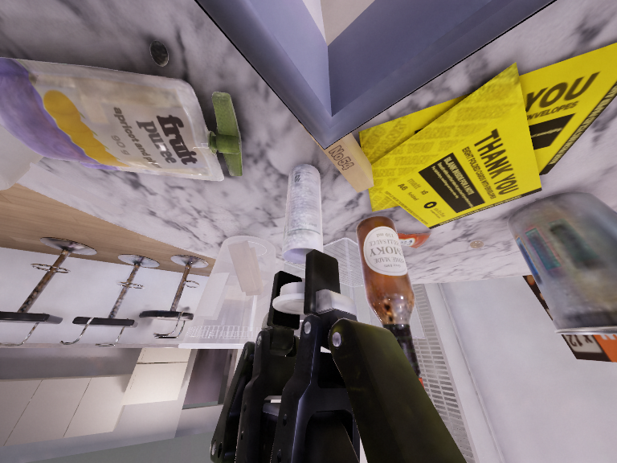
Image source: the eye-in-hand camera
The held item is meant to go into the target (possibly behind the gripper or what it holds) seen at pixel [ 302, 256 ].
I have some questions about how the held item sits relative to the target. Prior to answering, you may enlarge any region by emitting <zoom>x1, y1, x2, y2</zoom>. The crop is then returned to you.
<zoom>270, 210, 370, 310</zoom>
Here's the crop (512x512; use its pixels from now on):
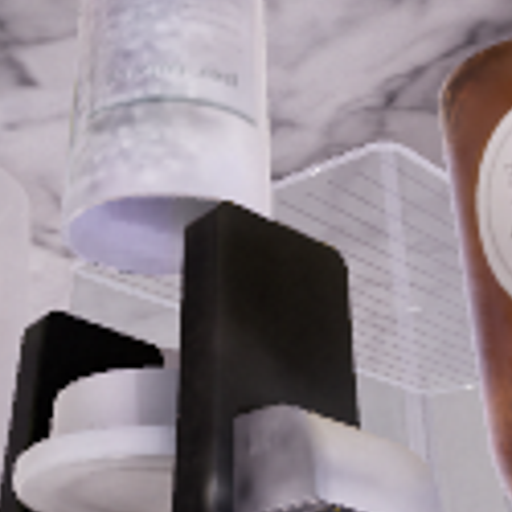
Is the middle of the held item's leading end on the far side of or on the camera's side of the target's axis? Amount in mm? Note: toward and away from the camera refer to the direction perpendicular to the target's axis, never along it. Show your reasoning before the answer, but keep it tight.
Leading end at [162, 410], target at [166, 238]
Gap along the axis ≈ 23.9 mm
Pushed straight in, it lands at [166, 236]
Its miss has a component of 1.7 px towards the camera
Scale that way ≈ 2.88 px/mm
Offset = 1.7 / 2.88 = 0.6 mm
Final answer: camera's side, 0.6 mm
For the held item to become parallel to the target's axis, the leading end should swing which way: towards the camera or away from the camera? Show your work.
If it were straight, the held item would be seen about 76° from end-on
It's seen about 70° from end-on
Its tail end leans 76 - 70 = 6° towards the camera, so its leading end points away from the camera
Final answer: towards
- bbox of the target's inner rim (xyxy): [67, 194, 266, 274]
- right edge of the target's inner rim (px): [265, 240]
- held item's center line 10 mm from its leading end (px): [159, 491]
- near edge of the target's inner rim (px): [167, 194]
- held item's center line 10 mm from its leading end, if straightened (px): [160, 493]
